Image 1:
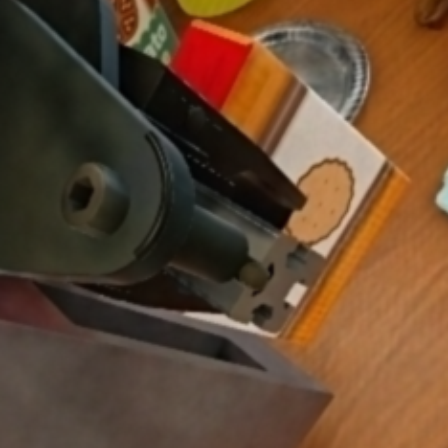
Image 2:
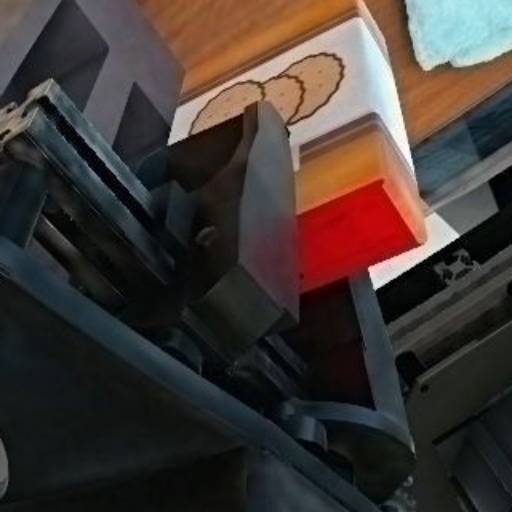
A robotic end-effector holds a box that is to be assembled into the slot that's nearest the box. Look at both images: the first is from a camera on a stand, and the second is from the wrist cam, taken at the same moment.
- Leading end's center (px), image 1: (209, 310)
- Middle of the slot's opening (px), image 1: (167, 332)
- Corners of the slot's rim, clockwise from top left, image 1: (29, 279), (227, 337), (269, 372), (73, 324)
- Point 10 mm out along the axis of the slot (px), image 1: (189, 297)
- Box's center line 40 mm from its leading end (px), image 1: (301, 148)
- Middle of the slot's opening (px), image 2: (131, 194)
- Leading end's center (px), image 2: (184, 185)
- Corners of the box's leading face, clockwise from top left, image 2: (183, 72), (220, 120), (188, 338), (131, 283)
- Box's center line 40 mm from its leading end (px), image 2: (350, 107)
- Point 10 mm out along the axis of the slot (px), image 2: (169, 175)
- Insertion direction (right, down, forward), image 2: [-0.87, 0.43, 0.24]
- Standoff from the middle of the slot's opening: 10 mm
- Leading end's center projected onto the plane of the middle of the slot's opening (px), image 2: (147, 203)
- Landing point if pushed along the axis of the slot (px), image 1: (187, 346)
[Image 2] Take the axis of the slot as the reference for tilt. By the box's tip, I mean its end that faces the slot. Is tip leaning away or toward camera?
away
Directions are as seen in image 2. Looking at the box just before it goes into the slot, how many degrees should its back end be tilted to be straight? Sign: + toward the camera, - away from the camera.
-2.3°
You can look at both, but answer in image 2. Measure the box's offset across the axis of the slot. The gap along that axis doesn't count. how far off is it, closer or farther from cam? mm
farther, 5 mm
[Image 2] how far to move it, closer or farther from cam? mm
closer, 5 mm
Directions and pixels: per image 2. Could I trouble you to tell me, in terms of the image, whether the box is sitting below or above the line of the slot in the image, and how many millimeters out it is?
Below, 3 mm
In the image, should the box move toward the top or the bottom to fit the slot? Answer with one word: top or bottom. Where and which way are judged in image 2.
top
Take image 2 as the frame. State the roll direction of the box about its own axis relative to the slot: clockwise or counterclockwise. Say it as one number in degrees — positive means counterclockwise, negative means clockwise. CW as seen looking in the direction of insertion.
+0.4
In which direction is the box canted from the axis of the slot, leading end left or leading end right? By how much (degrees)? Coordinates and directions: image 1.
Right, 2.0°
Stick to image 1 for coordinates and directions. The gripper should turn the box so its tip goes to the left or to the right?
So the tip goes to the left.
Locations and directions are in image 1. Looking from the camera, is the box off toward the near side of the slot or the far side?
Near side
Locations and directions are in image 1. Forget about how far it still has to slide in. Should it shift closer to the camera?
No
